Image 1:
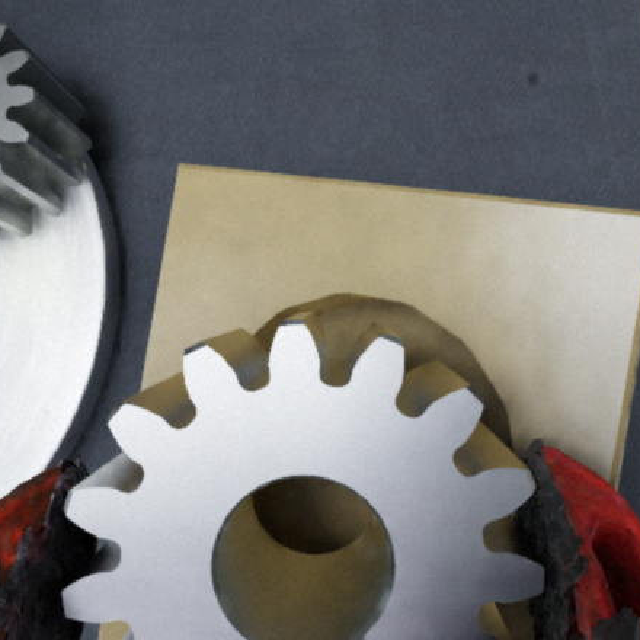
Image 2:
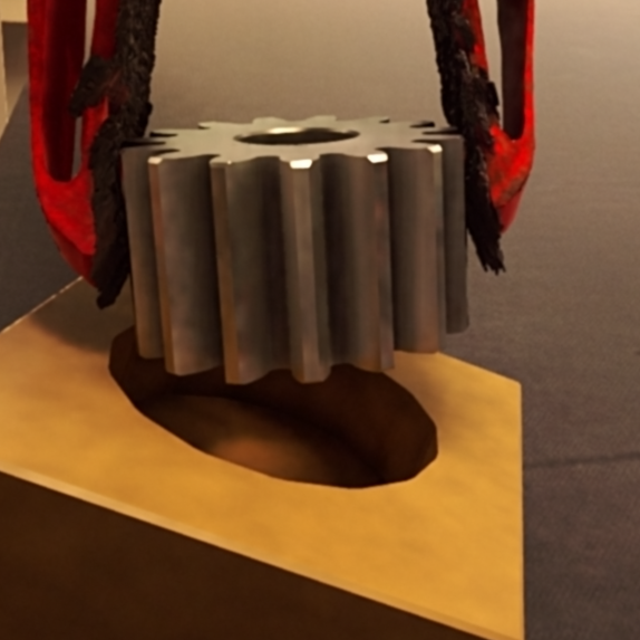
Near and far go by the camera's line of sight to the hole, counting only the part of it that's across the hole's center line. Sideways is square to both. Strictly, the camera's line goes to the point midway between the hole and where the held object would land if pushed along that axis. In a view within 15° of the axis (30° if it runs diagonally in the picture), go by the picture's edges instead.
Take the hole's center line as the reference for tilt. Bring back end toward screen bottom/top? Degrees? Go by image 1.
Toward screen top, 12°
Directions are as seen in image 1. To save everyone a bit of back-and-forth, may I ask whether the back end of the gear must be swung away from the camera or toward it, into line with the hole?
Away
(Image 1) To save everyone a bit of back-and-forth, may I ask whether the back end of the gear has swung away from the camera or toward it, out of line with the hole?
Toward
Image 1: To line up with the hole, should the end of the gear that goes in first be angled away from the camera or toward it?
toward
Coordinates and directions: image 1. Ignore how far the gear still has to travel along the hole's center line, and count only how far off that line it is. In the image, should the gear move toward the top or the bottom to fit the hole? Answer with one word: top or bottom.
top
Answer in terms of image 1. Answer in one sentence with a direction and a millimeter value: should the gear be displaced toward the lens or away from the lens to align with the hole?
It should be displaced 1.2 mm toward the lens.
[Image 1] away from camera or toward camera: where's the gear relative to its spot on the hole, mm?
away from camera, 1.2 mm
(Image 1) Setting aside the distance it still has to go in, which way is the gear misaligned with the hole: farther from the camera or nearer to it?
Farther
